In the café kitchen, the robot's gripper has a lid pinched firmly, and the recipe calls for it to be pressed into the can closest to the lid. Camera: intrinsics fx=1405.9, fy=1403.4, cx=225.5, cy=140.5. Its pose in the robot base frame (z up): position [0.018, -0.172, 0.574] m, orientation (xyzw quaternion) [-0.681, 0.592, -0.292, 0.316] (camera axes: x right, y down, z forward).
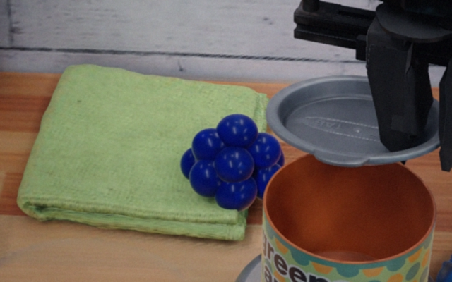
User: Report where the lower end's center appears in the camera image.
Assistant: (357, 131)

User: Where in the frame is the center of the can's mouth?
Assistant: (349, 203)

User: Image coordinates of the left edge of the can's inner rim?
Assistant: (265, 194)

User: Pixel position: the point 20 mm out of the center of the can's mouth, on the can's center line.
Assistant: (353, 161)

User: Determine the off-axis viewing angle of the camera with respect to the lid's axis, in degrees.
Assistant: 63

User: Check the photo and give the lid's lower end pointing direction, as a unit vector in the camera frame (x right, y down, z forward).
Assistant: [-0.03, 0.88, 0.47]

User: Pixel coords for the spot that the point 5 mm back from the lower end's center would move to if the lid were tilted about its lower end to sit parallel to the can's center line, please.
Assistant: (358, 120)

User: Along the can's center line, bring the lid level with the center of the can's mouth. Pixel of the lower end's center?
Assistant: (351, 191)

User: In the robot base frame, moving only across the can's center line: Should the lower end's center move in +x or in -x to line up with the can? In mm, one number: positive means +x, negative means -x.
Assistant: -6.9

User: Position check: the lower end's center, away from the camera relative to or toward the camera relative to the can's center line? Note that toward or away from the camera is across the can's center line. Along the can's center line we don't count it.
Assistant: Away

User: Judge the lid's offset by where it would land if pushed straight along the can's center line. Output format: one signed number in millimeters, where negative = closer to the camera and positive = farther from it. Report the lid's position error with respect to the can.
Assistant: 6.9

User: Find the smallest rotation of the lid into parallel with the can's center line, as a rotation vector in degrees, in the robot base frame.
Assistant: [1, -11, 0]

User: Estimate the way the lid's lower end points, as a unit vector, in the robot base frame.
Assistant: [-0.19, -0.02, -0.98]

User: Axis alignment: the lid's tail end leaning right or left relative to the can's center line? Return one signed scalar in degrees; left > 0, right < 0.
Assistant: 1

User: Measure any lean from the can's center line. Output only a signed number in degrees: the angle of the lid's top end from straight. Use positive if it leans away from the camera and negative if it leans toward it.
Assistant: 11
